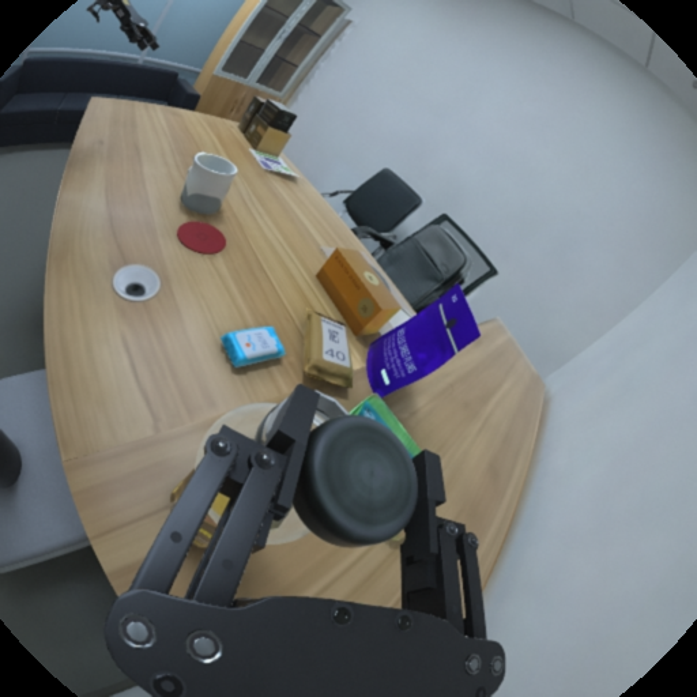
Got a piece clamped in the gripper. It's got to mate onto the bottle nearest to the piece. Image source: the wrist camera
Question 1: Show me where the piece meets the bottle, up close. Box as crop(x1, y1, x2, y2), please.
crop(150, 350, 480, 680)
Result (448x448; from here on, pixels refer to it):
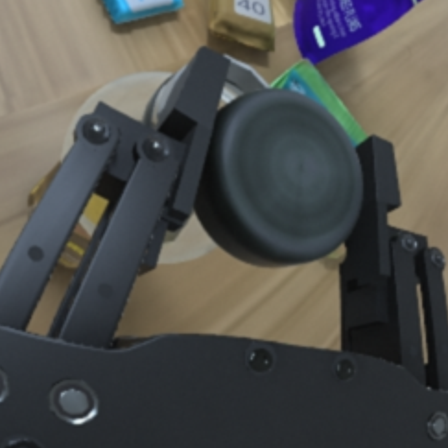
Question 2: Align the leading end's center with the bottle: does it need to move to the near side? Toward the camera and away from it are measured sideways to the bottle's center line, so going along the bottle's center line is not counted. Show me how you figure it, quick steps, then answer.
Leading end at (267, 182), bottle at (231, 111)
Gap along the axis ≈ 8.7 mm
Pushed straight on, it lands at (248, 190)
Its miss has a component of 25.7 px to the near side
Scale that way ≈ 3.09 px/mm
Offset = 25.7 / 3.09 = 8.3 mm
=> No
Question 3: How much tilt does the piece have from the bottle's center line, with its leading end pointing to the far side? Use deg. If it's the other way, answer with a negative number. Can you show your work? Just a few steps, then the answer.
Leading end at (267, 182)
10 mm back along its center line: (293, 171)
If it were straight, that would be at (294, 170)
The difference has a component of 1.3 px to the near side
At about 3.46 px/mm, that's 1.3 / 3.46 = 0.4 mm
Its back end leans asin(0.4 / 10) = 2° that way, so its leading end points to the far side
=> 2
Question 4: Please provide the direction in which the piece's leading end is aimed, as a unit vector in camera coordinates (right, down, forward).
[-0.54, 0.56, 0.63]
